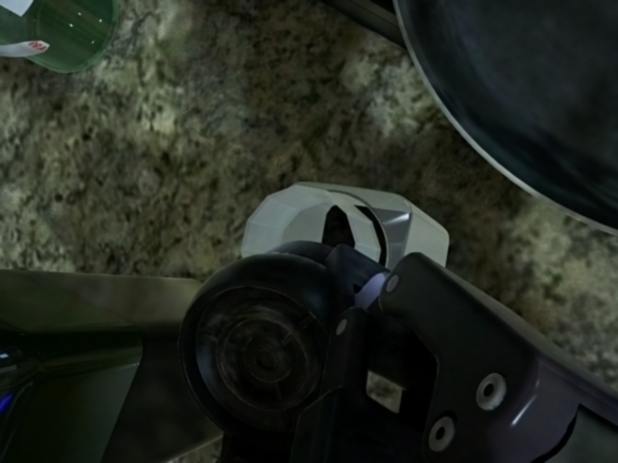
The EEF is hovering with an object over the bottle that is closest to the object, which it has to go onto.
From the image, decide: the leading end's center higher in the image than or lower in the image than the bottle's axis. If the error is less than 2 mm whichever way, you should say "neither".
Lower
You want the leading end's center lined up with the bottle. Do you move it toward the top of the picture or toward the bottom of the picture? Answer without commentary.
Up
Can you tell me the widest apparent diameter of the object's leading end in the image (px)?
153 px
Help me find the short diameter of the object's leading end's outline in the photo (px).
133 px
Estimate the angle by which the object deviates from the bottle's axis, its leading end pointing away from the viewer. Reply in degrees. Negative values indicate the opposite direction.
-1
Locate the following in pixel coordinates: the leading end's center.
[309, 313]
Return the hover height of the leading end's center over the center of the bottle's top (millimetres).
10.2 mm
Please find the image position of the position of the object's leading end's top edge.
[307, 240]
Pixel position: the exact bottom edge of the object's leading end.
[311, 383]
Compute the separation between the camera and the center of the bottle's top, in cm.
22.4 cm
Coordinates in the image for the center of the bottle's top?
[298, 246]
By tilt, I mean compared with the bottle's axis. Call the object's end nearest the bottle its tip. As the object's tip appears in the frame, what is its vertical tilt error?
Tip tilted up
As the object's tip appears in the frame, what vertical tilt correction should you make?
Tip tilted down
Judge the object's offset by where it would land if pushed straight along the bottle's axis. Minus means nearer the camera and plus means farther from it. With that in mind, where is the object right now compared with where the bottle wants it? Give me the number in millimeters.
-9.0 mm
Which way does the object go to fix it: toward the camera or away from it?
Away from the camera, 9.0 mm.
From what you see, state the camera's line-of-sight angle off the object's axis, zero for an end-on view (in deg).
29°
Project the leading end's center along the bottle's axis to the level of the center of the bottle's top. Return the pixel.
[319, 313]
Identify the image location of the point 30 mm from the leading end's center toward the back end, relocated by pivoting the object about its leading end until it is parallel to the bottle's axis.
[274, 316]
